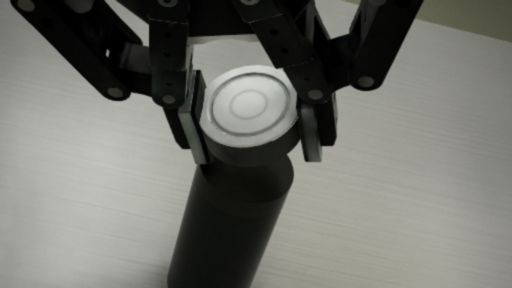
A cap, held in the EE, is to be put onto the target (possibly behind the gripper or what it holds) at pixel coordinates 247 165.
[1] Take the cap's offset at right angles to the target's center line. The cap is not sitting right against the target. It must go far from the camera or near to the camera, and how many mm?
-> Far from the camera, by 1.4 mm.
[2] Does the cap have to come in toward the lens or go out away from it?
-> out
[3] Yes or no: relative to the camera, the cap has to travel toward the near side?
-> No
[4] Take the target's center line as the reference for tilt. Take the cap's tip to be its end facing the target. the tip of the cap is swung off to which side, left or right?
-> right
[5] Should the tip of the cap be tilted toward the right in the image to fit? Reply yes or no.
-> no
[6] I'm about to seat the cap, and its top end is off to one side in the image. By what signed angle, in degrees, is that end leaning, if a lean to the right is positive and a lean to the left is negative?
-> -21°
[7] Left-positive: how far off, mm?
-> 2.4 mm
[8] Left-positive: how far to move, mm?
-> -2.4 mm
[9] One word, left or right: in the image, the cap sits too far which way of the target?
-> left
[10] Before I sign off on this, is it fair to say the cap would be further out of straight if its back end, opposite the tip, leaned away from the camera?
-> No
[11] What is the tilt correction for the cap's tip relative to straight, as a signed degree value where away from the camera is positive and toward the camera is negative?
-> -11°
